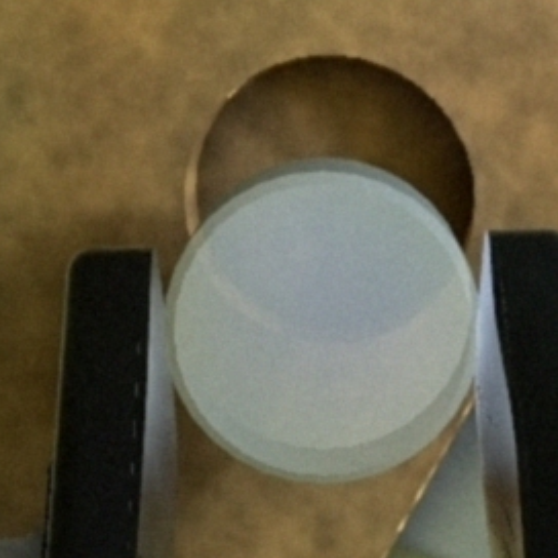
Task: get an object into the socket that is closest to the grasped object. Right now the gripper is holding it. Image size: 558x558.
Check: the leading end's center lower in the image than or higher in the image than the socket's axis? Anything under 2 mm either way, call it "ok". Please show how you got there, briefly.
Leading end at (323, 305), socket at (329, 201)
Gap along the axis ≈ 9.5 mm
Pushed straight in, it lands at (330, 287)
Its miss has a component of 85.7 px down in the image
Scale that way ≈ 10.35 px/mm
Offset = 85.7 / 10.35 = 8.3 mm
So: lower
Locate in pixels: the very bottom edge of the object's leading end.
(325, 448)
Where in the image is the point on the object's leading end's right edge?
(471, 303)
